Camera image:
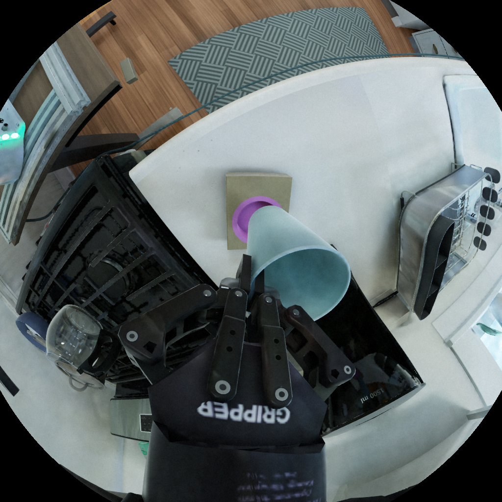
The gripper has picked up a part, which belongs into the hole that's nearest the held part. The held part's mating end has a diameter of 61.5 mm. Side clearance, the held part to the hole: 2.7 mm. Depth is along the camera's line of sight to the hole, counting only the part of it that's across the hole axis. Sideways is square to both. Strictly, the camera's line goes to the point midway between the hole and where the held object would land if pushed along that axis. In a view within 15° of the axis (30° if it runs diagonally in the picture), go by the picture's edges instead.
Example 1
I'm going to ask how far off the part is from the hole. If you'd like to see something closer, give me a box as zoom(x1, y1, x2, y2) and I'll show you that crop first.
zoom(170, 170, 330, 330)
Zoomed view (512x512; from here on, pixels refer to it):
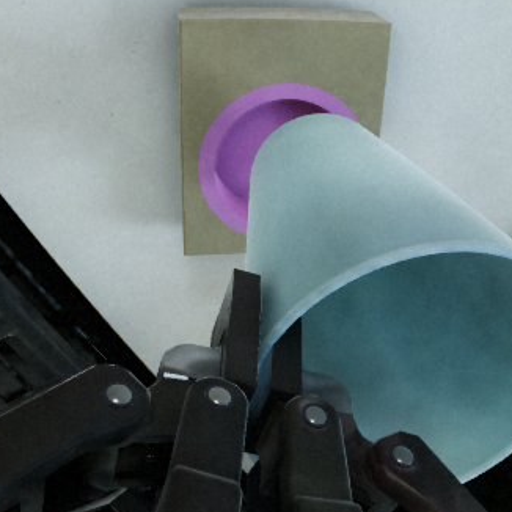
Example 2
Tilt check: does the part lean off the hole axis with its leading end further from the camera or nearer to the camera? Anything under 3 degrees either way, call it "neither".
neither
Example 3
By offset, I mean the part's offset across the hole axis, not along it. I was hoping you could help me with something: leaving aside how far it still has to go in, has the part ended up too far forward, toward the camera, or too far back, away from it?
forward
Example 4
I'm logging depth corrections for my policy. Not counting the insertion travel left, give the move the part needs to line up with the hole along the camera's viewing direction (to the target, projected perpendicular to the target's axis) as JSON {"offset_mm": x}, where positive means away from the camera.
{"offset_mm": 9.1}
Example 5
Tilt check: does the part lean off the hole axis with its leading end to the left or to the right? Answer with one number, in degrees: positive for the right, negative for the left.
1
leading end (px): (317, 175)
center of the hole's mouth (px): (284, 166)
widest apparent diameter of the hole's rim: 141 px
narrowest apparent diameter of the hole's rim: 126 px
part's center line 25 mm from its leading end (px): (330, 203)
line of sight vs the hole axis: 25 degrees
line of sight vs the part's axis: 28 degrees
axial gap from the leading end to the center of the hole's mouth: 39.9 mm
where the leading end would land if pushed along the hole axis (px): (298, 140)
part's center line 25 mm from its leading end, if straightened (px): (331, 202)
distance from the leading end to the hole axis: 14.4 mm
